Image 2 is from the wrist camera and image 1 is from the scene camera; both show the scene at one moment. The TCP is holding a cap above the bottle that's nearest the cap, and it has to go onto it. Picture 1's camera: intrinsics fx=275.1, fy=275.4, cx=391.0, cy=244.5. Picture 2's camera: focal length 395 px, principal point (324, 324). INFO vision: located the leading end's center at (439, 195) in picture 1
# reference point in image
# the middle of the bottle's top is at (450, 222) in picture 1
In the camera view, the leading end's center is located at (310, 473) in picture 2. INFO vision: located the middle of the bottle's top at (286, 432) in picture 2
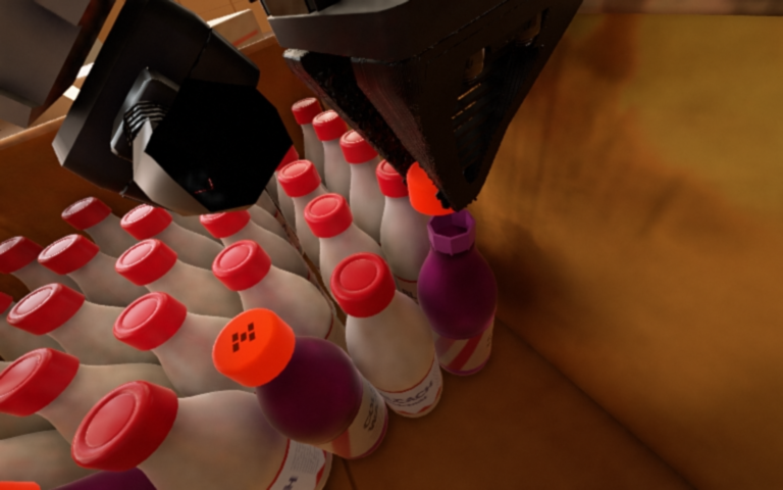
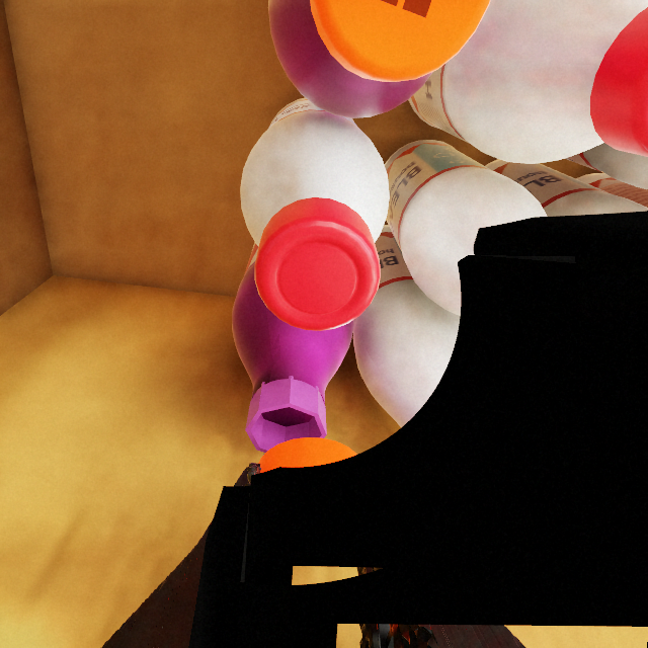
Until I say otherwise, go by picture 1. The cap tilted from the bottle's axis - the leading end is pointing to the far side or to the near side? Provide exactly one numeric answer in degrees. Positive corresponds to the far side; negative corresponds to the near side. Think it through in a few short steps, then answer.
If it were straight, the cap would be seen about 52° from end-on
It's seen about 52° from end-on
Its tail end leans 52 - 52 = 0°
=> 0
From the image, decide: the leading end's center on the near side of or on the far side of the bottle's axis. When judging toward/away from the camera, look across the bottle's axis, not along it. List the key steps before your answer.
Picture 1: leading end at (439, 195), bottle at (450, 222)
Picture 2: leading end at (310, 473), bottle at (286, 432)
Let g be the gap along the axis, d the offset away from picture 1's camera, and s the offset to the right in picture 1
s ≈ -4.3 mm
In picture 1 it looks 14.0 mm out along the axis: 0.73 g + 0.69 d + 0.01 s = 14.0
In picture 2 it looks 7.5 mm across the axis (right is positive): 0.74 d - 0.67 s = 7.5
Solving: g = 13.3 mm, d = 6.2 mm
=> Far side
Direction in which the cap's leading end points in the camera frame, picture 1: [0.20, 0.67, 0.71]
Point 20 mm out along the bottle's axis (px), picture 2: (282, 491)
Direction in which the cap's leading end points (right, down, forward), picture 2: [-0.02, -0.56, 0.83]
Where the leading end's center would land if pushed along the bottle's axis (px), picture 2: (310, 435)
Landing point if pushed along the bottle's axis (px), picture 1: (441, 215)
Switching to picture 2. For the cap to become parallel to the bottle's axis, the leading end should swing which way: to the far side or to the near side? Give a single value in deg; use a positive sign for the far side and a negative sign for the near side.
+1
